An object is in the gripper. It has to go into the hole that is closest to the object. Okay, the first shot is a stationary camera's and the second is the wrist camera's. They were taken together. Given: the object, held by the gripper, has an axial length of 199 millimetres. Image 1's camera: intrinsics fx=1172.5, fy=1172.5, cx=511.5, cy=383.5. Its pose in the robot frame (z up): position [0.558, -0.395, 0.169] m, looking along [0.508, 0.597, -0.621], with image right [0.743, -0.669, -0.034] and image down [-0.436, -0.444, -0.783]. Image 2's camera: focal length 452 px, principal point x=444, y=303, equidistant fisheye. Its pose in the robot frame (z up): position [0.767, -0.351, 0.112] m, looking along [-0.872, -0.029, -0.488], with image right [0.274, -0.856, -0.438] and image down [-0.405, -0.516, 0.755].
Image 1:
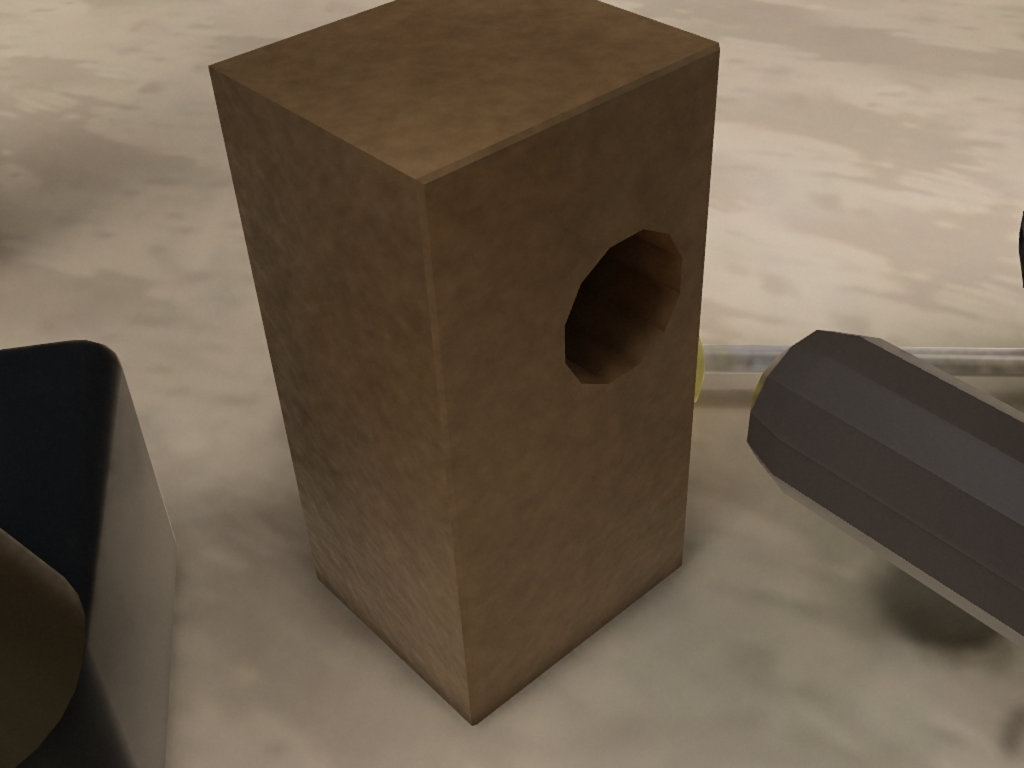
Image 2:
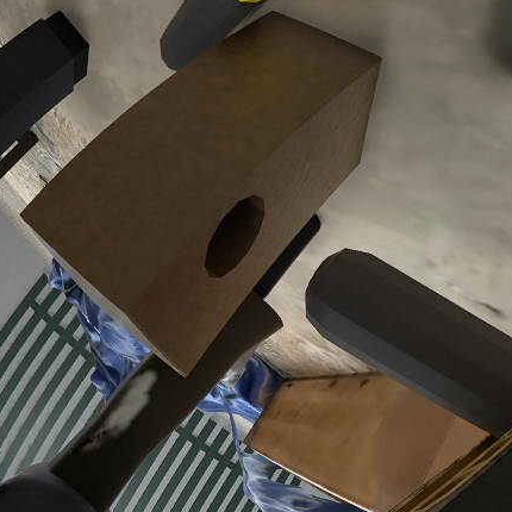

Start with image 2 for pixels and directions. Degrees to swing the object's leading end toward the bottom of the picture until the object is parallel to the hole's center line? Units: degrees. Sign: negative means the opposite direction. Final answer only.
-1

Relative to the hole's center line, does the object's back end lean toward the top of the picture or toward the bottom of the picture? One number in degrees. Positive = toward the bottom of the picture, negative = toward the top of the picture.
-1

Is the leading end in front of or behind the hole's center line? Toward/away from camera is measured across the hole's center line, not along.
in front

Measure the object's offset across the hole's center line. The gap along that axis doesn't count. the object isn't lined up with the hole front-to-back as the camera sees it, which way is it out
forward, toward the camera
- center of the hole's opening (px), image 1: x=625, y=309
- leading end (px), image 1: x=776, y=385
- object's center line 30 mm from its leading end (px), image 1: x=974, y=497
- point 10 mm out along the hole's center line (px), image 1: x=676, y=337
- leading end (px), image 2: x=317, y=276
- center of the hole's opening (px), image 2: x=236, y=237
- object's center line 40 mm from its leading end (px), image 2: x=457, y=359
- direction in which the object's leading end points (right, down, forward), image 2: [-0.86, -0.50, -0.03]
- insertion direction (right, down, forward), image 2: [-0.86, -0.52, -0.03]
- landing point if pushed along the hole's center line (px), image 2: x=238, y=226
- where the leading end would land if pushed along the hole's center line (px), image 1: x=639, y=309

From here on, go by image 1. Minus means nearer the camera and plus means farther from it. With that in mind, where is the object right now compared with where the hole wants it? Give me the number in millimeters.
+3.3 mm

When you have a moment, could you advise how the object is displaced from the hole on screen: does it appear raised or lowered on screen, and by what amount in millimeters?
Raised, 1.0 mm

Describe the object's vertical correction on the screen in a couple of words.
Move it down

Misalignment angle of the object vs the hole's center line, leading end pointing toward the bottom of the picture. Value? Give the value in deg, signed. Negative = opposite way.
0
